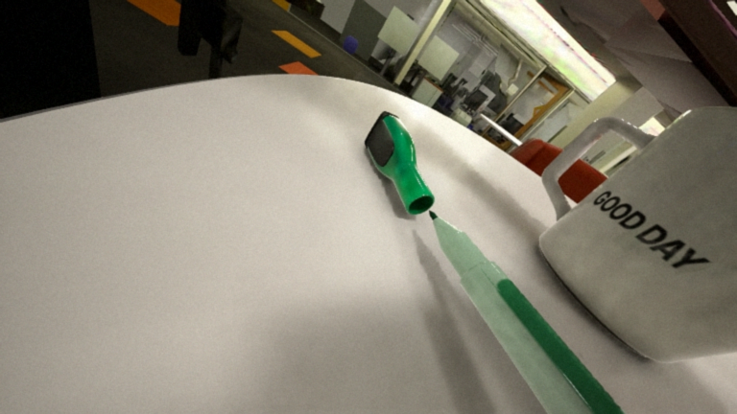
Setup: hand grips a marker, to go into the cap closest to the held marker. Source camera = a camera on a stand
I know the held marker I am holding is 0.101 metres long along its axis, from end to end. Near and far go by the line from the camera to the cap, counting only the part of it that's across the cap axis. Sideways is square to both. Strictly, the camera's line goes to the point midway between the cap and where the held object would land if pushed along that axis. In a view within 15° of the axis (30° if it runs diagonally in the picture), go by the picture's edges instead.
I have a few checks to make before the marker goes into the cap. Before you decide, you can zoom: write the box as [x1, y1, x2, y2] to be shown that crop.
[360, 160, 500, 300]
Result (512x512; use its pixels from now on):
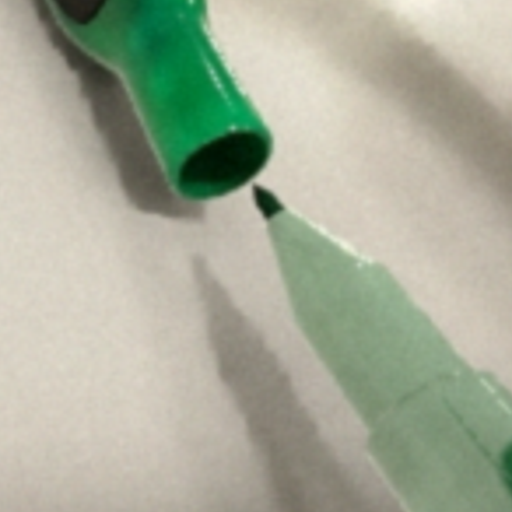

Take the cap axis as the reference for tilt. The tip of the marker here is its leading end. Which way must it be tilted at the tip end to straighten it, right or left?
right

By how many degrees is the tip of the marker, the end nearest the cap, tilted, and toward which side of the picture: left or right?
6.6° to the left

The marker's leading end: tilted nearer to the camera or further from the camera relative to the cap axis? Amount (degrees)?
Further, 5.0°

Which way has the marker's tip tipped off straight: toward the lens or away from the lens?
Away from the lens, by 5.0°.

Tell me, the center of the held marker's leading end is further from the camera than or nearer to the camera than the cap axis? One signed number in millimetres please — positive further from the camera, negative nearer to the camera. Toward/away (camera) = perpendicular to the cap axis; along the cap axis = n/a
-1.1

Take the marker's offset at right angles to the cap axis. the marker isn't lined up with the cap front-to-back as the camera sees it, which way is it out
forward, toward the camera
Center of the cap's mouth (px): (222, 165)
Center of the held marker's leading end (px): (252, 183)
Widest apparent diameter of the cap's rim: 97 px
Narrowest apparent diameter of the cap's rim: 52 px
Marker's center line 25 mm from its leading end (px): (431, 416)
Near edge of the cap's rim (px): (209, 141)
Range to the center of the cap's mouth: 8.3 cm
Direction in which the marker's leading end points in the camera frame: [-0.32, -0.64, 0.70]
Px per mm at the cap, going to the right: 10.9
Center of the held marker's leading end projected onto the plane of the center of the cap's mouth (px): (234, 152)
